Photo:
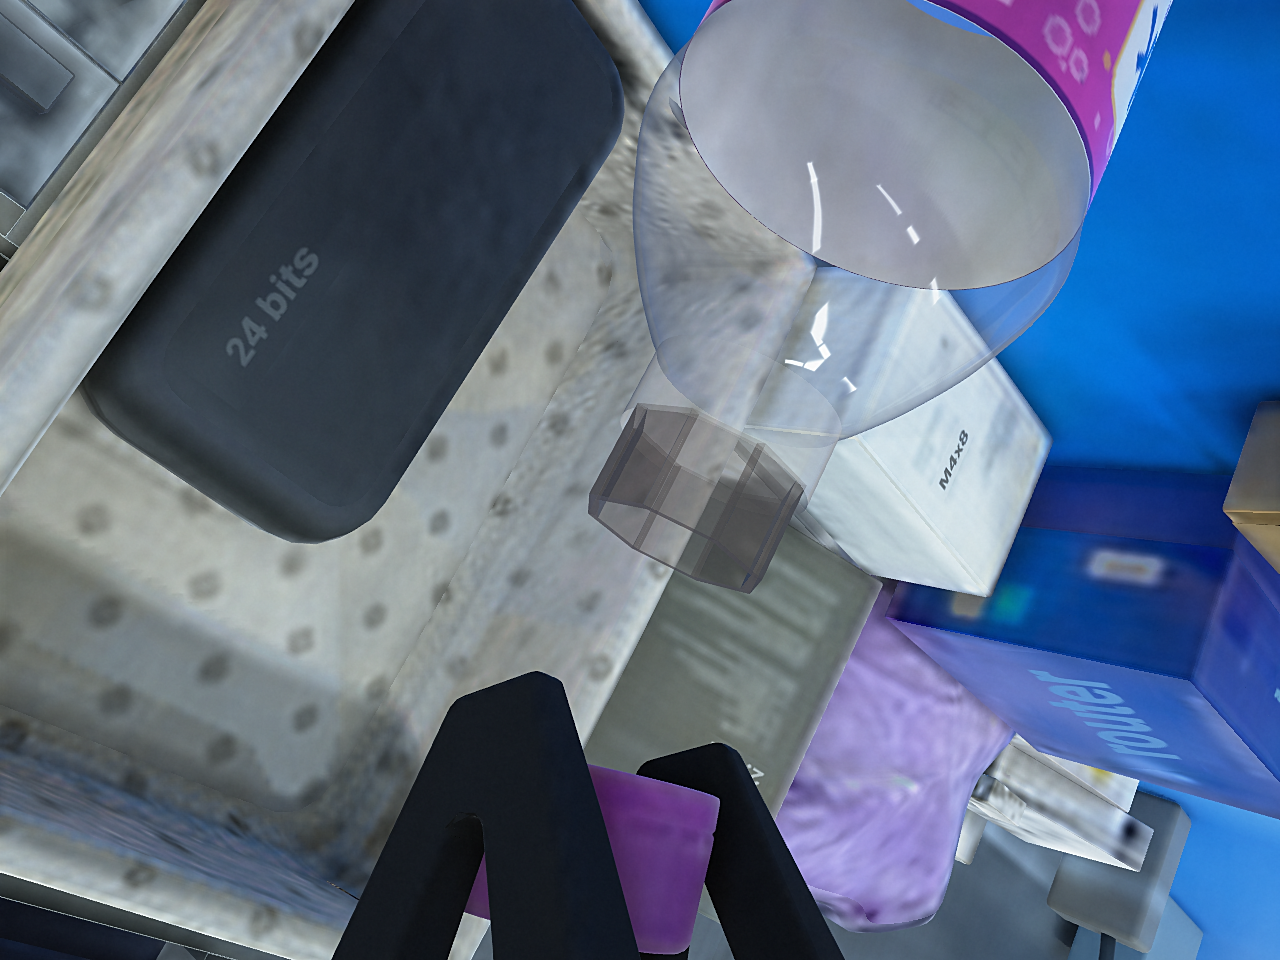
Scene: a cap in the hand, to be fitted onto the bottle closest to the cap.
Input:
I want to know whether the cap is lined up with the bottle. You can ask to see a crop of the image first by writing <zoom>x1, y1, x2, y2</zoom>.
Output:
<zoom>370, 270, 1010, 910</zoom>
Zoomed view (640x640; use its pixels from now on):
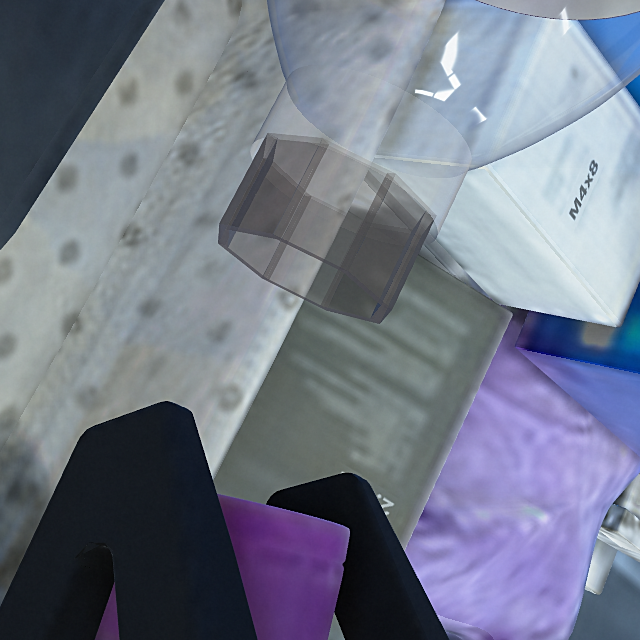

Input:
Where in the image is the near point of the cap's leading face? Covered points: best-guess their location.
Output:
[227, 494]

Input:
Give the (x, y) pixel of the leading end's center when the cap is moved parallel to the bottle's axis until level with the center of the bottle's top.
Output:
[328, 287]

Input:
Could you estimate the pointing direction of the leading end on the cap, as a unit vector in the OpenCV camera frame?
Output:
[0.20, -0.93, 0.31]

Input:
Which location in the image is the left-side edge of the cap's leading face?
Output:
[95, 473]

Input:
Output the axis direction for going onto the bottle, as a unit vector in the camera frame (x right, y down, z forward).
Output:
[0.44, -0.85, 0.28]

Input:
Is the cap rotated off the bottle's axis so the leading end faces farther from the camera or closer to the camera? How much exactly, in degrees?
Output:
1° farther

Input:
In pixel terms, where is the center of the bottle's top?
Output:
[301, 275]

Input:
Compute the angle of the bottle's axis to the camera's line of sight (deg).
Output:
76

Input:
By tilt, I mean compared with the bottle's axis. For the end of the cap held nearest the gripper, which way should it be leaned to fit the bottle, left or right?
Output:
left

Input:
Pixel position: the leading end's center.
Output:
[222, 501]

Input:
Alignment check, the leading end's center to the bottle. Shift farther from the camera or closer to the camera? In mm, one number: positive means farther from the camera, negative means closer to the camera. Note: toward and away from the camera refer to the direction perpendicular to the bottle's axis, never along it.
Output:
0.5

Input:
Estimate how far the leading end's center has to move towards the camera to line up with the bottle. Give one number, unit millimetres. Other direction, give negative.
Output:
-0.5

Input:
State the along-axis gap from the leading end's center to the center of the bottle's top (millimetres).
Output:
28.5

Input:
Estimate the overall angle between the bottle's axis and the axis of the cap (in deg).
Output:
15
